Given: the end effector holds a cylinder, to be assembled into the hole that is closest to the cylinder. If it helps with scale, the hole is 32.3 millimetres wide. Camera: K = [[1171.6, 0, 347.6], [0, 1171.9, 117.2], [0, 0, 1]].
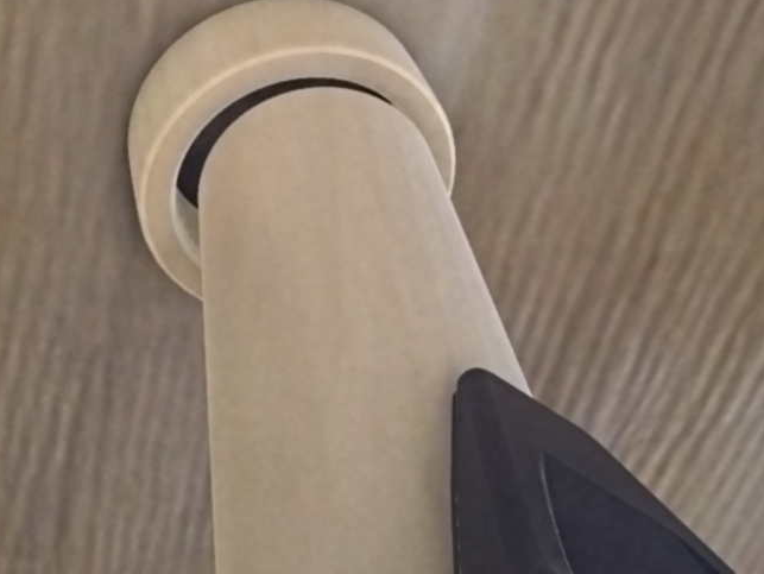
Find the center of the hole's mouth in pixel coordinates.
(303, 193)

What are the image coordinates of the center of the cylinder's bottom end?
(318, 194)

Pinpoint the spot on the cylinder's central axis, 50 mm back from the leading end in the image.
(383, 486)

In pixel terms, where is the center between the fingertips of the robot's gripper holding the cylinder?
(422, 541)

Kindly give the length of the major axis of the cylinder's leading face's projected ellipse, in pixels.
240 px

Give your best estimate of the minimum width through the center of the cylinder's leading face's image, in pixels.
204 px

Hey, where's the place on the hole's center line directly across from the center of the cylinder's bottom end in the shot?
(311, 212)

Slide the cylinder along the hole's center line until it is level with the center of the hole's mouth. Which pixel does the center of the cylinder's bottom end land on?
(311, 176)

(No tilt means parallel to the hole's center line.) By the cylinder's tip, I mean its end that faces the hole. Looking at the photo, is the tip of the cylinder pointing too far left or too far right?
It's pointing too far right.

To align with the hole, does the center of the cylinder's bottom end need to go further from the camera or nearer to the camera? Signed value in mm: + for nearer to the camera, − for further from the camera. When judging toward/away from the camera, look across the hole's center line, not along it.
-2

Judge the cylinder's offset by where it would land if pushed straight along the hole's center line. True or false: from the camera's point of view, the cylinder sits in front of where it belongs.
True

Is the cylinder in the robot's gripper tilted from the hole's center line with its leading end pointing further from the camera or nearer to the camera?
Further

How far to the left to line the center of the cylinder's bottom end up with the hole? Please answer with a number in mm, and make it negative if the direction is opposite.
+2
